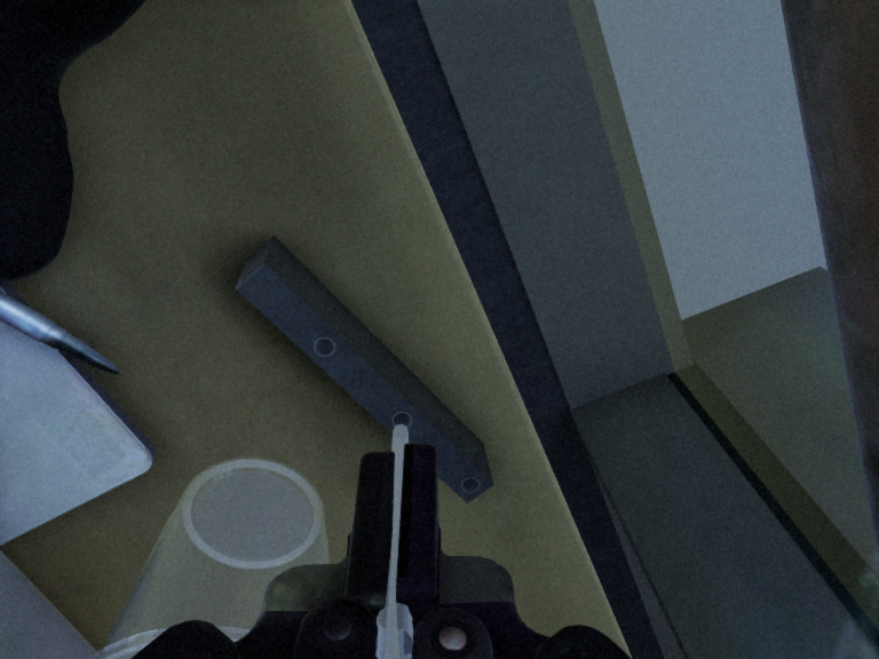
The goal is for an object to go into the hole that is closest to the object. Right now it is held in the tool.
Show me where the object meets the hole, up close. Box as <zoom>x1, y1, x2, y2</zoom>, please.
<zoom>340, 390, 460, 510</zoom>
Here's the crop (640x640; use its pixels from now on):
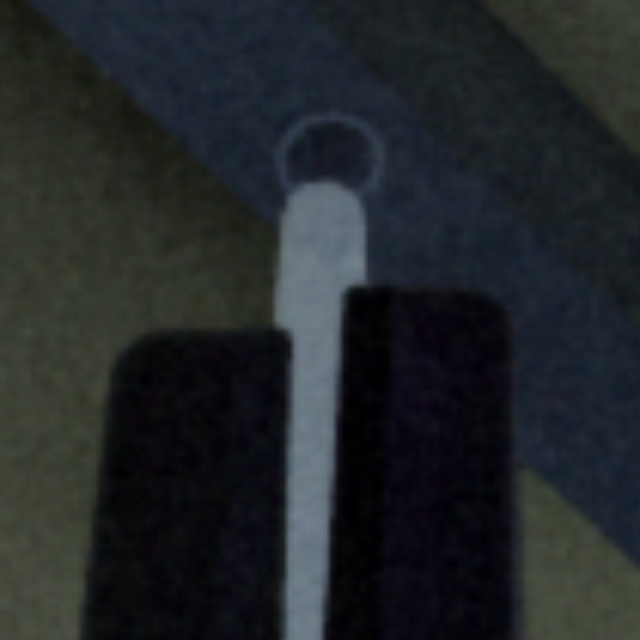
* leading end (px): (323,221)
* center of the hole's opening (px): (330,160)
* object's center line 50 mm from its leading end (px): (319,373)
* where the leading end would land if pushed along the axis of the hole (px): (322,203)
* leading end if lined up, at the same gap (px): (331,177)

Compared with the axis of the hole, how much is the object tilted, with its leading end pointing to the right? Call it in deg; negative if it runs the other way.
1

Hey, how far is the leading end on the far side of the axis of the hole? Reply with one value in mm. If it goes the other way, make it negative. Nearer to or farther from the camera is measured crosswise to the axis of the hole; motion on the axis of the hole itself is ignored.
4

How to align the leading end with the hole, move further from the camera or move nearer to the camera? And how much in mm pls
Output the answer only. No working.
nearer, 4 mm

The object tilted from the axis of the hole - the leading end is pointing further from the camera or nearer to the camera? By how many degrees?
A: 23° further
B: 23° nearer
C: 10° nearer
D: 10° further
A

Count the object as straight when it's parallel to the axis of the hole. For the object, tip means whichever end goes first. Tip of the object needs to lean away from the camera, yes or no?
No
